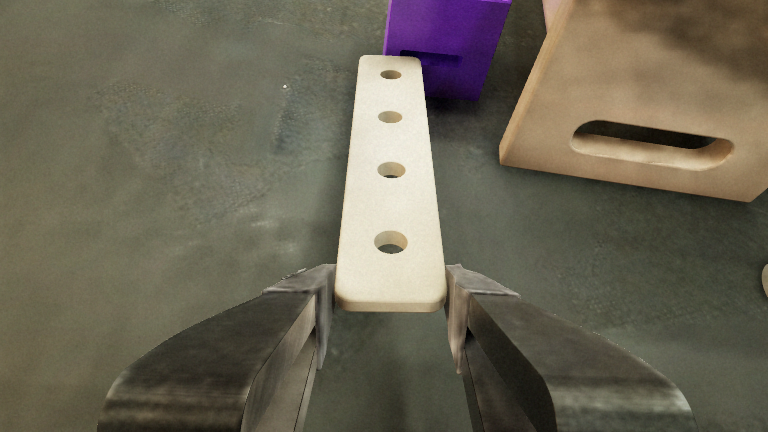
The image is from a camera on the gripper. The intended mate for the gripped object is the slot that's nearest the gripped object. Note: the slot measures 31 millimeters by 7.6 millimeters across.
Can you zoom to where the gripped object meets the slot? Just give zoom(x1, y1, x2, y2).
zoom(240, 30, 490, 280)
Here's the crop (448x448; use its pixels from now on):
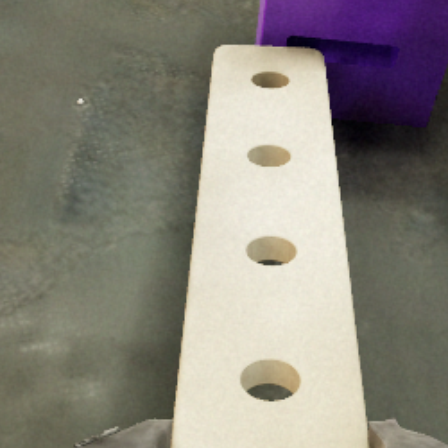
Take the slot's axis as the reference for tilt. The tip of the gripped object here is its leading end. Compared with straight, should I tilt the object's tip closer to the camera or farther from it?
Closer to the camera.
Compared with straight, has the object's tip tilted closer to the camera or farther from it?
Farther from the camera.
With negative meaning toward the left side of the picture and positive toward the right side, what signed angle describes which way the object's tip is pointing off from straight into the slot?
-1.7°
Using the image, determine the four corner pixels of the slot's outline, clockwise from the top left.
(287, 35), (400, 46), (393, 69), (284, 57)
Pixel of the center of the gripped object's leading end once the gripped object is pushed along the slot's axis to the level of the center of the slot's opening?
(267, 52)
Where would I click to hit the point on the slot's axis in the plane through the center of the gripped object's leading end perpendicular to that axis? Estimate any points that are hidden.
(341, 54)
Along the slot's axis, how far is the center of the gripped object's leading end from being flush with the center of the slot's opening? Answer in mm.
1.1 mm
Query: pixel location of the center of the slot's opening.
(341, 52)
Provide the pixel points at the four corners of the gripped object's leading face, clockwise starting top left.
(219, 42), (316, 45), (314, 67), (219, 65)
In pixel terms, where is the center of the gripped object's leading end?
(267, 55)
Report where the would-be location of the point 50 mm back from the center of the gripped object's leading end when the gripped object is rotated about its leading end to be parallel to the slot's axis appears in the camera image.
(263, 187)
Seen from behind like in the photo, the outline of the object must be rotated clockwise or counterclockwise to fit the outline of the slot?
clockwise
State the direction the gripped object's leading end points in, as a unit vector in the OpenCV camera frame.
[0.01, -0.66, 0.75]
